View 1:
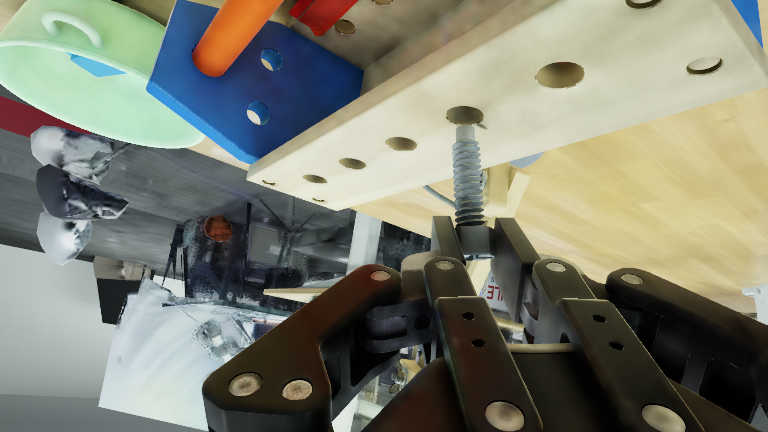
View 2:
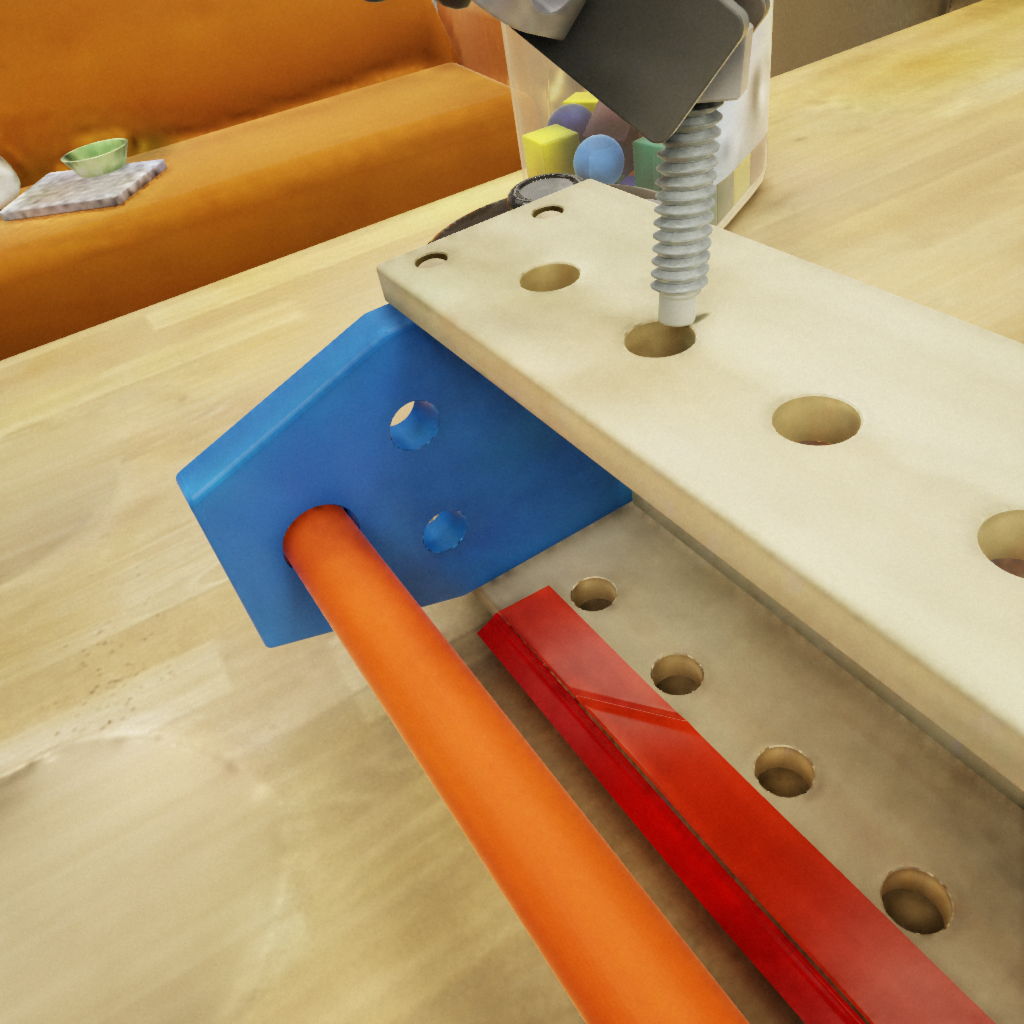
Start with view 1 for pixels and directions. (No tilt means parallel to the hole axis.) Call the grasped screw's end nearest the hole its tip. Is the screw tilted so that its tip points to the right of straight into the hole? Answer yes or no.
no

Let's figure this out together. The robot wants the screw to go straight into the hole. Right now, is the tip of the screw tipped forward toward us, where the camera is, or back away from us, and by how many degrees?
Forward toward us, 5 degrees.

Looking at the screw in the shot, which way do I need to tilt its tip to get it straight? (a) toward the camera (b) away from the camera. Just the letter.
b

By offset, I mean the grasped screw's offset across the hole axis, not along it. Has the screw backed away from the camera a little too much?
Yes
